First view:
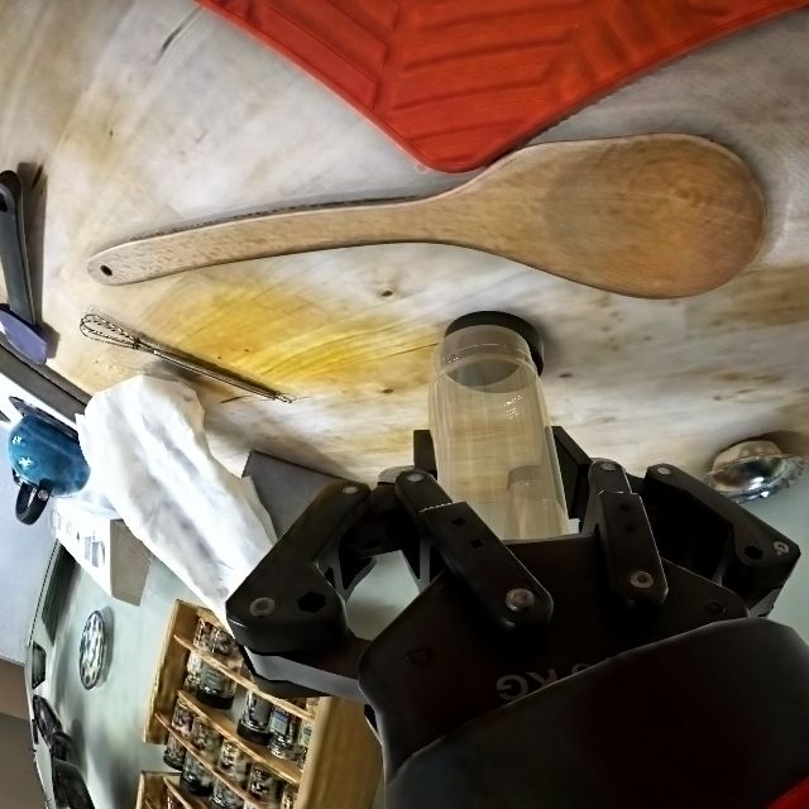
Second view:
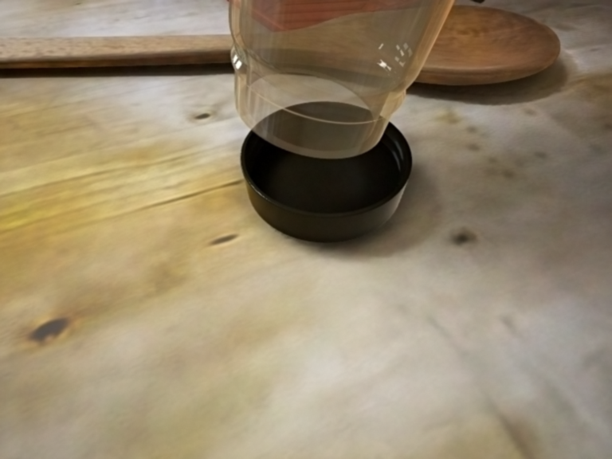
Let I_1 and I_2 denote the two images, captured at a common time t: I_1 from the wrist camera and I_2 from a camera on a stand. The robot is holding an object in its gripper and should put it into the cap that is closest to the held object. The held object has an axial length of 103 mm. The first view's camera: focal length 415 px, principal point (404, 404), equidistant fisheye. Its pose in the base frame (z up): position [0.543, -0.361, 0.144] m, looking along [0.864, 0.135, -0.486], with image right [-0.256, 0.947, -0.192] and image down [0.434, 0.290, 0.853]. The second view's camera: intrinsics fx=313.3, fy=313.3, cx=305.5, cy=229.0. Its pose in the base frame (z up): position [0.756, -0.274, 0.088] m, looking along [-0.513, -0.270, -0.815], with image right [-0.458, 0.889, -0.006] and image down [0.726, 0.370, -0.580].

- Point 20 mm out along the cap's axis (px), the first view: (487, 401)
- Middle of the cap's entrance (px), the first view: (491, 365)
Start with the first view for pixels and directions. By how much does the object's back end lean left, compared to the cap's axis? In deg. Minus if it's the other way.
-11.7
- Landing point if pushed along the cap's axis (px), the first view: (481, 349)
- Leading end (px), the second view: (311, 107)
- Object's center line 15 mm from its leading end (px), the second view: (324, 55)
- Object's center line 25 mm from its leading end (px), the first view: (486, 407)
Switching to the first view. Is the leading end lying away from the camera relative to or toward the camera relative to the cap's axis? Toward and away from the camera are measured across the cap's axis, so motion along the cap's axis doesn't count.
Toward
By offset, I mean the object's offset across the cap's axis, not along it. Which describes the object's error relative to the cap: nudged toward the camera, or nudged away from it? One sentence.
It's nudged toward the camera.
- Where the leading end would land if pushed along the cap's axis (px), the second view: (311, 125)
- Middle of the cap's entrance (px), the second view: (325, 150)
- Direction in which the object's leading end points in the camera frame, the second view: [-0.20, 0.59, 0.78]
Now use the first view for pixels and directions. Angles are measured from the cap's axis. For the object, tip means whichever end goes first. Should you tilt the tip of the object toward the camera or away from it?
toward
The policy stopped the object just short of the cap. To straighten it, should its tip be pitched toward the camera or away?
Its tip should be pitched toward the camera.
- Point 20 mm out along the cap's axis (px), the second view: (329, 84)
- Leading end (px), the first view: (480, 360)
